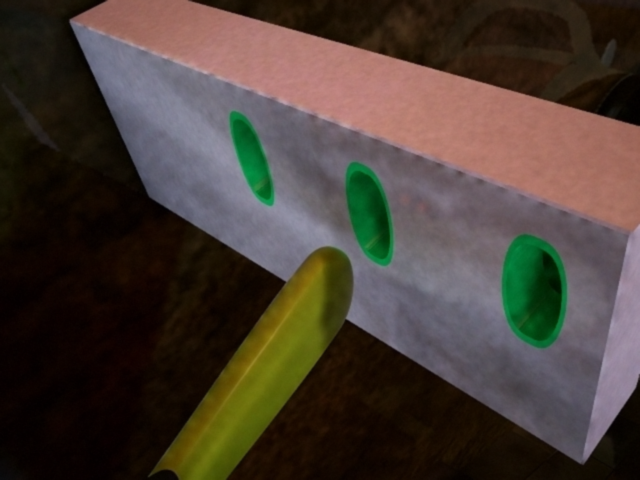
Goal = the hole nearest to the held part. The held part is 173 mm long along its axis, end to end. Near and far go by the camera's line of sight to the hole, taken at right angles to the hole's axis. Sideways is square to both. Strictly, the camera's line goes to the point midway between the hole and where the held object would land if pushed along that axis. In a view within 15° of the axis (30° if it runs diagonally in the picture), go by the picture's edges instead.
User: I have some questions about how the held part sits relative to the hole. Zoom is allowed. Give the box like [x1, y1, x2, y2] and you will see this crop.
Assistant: [60, 90, 450, 480]
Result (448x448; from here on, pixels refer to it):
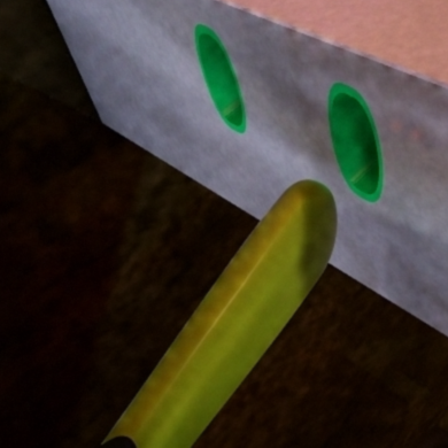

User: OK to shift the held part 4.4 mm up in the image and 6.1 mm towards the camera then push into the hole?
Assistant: No. Tilt the held part's rear end 9 degrees up in the image and 8 degrees away from the camera, pivoting on its leading end. Then make that move, and guide it straight in.
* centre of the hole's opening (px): [355, 146]
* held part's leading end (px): [328, 200]
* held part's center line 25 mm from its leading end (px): [258, 294]
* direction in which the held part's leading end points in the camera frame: [0.52, -0.64, 0.57]
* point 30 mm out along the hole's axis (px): [244, 242]
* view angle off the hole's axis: 59 degrees
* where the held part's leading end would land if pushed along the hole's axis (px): [358, 173]
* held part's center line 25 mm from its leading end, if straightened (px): [236, 283]
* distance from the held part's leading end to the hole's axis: 7.5 mm
